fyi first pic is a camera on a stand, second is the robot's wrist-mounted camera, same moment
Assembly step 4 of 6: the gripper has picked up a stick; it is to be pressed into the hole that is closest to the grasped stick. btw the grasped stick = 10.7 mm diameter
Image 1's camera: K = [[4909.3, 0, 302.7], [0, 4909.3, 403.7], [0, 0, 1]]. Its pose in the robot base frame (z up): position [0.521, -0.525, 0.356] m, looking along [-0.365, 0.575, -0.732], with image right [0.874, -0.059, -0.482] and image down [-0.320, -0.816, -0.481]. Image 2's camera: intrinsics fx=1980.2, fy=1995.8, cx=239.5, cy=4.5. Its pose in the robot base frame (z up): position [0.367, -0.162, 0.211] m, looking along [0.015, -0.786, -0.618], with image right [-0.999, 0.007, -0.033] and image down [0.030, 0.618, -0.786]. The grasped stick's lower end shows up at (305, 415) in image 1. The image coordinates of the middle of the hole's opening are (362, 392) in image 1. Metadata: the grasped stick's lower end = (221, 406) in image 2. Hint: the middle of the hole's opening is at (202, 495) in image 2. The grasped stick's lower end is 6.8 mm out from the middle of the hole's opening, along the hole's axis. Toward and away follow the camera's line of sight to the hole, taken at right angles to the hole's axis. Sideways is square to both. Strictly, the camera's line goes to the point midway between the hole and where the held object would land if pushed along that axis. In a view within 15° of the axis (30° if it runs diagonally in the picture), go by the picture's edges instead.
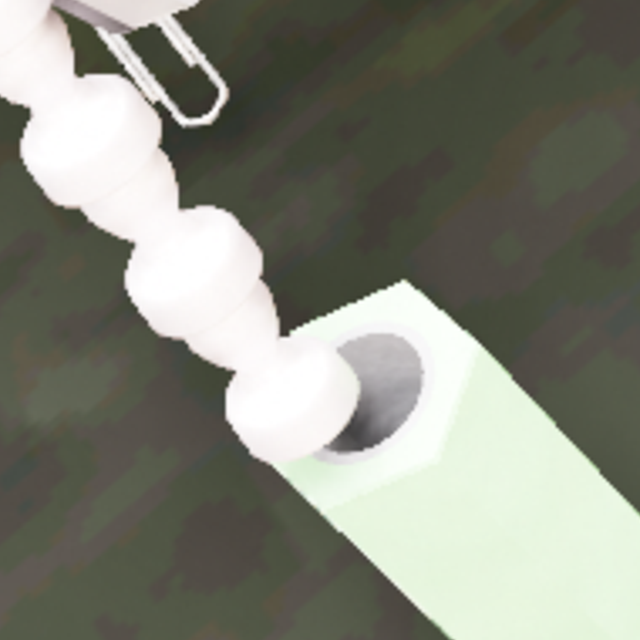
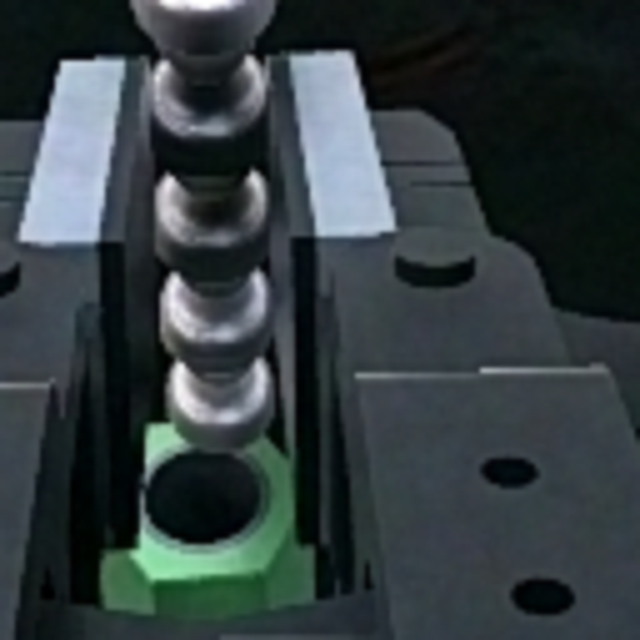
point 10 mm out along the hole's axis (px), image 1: (305, 334)
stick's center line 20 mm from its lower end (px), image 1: (181, 256)
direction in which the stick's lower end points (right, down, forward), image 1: [0.50, 0.64, 0.58]
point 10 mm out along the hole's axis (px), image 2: (197, 429)
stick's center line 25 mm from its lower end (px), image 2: (215, 272)
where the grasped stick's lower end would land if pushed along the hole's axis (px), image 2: (223, 450)
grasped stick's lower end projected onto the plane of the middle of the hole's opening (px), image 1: (344, 454)

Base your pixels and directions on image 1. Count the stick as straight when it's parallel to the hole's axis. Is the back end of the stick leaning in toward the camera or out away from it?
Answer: away

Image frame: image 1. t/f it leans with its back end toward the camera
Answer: false

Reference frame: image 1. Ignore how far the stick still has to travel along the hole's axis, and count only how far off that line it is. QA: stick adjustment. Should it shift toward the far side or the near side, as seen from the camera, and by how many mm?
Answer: Far side, 4 mm

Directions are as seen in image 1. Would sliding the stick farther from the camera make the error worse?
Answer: No

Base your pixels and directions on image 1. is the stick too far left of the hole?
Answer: yes

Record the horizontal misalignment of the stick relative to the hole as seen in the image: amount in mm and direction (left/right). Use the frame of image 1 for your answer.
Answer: 5 mm left
